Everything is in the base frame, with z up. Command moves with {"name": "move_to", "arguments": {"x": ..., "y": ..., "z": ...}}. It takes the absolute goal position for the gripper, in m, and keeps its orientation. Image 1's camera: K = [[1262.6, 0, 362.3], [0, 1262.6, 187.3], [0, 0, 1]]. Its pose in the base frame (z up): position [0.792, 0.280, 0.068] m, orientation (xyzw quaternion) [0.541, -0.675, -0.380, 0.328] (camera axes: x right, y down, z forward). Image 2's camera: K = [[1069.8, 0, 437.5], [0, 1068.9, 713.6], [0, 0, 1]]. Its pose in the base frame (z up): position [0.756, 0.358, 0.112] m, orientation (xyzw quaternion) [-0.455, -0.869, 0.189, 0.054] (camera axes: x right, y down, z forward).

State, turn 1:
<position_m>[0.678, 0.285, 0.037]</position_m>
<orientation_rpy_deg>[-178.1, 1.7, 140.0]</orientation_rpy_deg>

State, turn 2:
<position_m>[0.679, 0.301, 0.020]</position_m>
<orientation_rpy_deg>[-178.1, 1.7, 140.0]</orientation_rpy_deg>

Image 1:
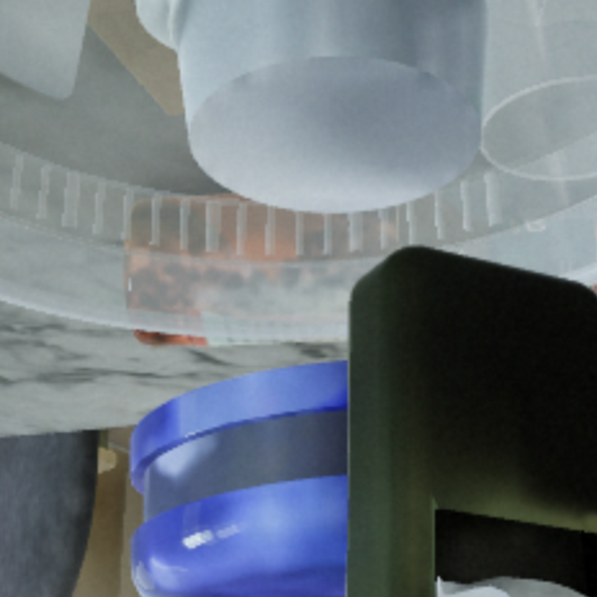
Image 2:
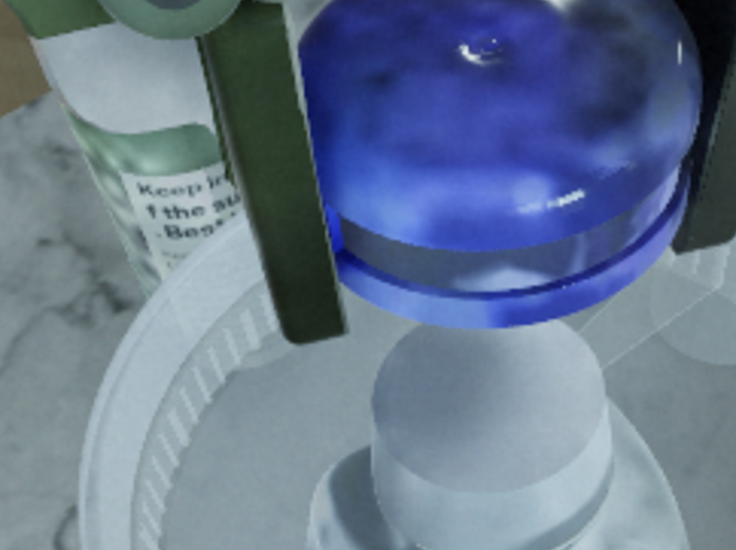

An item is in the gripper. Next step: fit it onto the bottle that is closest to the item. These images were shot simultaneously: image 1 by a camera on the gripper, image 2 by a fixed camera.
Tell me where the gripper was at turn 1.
[0.678, 0.285, 0.037]

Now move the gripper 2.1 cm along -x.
{"name": "move_to", "arguments": {"x": 0.658, "y": 0.301, "z": 0.020}}

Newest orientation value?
[-178.1, 1.7, 140.0]
